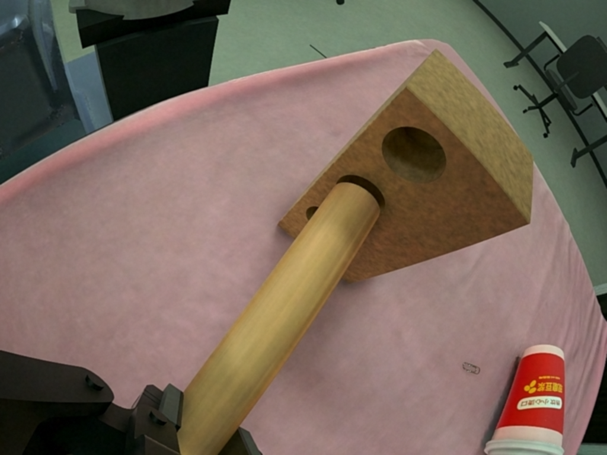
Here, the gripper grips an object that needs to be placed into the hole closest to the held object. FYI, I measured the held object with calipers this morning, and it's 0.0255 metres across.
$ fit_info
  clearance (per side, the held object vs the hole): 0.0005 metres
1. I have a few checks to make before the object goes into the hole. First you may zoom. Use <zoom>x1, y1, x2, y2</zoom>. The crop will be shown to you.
<zoom>240, 120, 470, 350</zoom>
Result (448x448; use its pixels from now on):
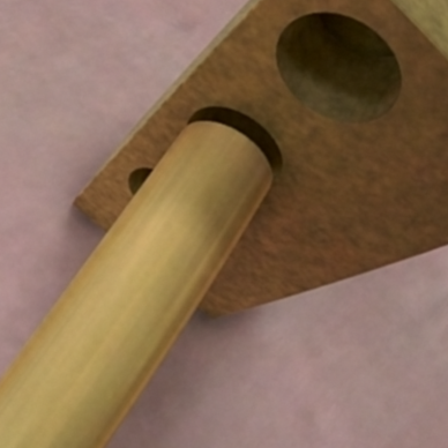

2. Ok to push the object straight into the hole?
Not yet. Swing the object's back end 5° toward the camera, pivoting on its leading end. Then slide it straight in.
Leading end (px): [227, 157]
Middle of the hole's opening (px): [233, 148]
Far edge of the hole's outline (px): [216, 174]
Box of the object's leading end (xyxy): [182, 118, 274, 192]
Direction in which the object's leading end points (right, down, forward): [0.55, -0.74, 0.38]
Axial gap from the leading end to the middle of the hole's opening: 3 mm
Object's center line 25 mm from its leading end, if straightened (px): [177, 231]
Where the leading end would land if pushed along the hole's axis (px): [233, 148]
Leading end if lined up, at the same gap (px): [227, 157]
